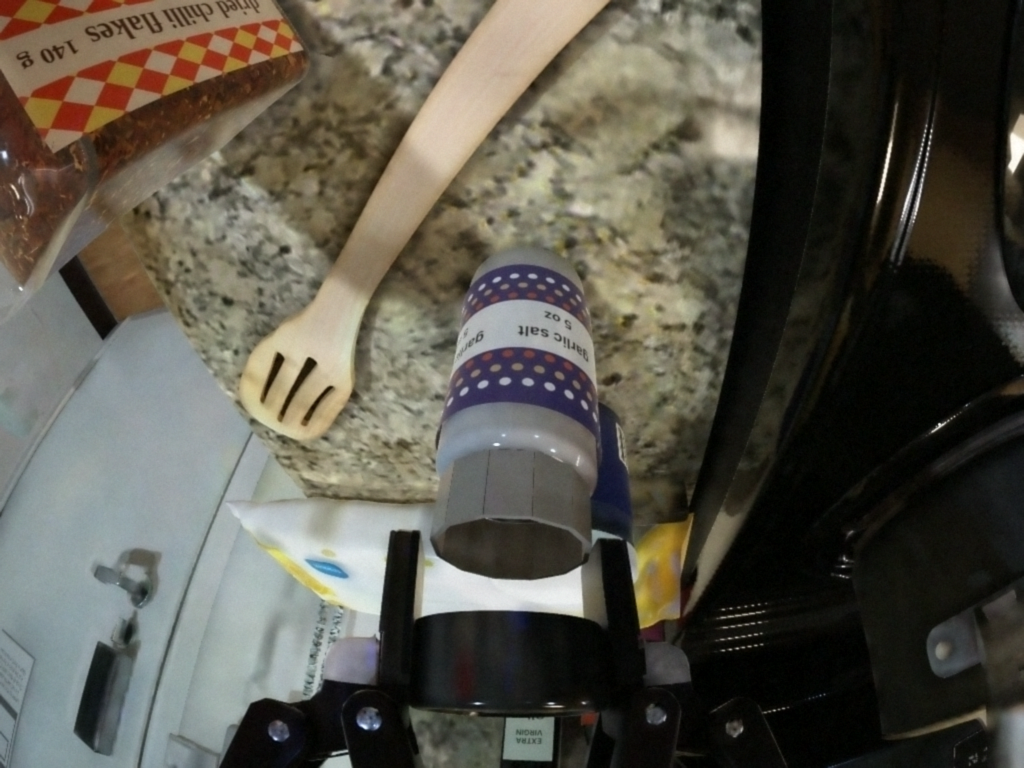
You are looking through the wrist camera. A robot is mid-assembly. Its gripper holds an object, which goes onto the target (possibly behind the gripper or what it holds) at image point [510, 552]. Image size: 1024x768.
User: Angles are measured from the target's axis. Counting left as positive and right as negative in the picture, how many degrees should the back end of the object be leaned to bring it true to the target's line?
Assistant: 5°

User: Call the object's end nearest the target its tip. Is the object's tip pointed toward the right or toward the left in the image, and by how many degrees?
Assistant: Toward the left, 5°

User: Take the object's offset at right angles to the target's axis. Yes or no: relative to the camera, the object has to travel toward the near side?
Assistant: Yes

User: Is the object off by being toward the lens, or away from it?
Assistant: Away from the lens, 6.9 mm.

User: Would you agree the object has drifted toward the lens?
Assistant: No
